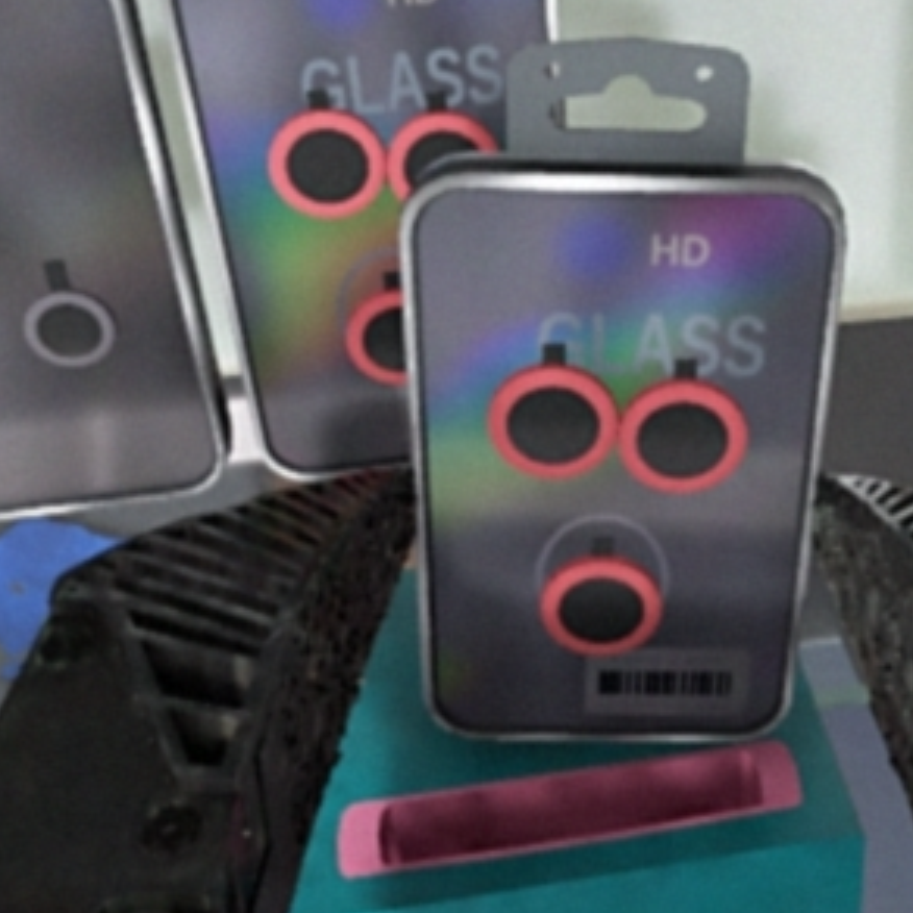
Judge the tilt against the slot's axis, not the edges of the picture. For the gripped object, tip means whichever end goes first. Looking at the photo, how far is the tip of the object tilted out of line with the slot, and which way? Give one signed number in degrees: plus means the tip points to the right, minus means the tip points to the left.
-5°

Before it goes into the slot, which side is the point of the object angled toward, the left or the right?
It's angled toward the left.

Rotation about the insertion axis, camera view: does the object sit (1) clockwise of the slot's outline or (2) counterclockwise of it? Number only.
1

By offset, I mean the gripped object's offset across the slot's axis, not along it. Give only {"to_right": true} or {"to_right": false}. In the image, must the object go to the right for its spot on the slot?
{"to_right": false}

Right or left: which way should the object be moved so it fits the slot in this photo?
left

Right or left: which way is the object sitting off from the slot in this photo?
right

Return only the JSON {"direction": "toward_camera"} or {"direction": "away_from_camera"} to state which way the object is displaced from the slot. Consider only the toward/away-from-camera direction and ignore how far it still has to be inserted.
{"direction": "away_from_camera"}

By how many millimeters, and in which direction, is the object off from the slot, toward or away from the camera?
10.0 mm away from the camera
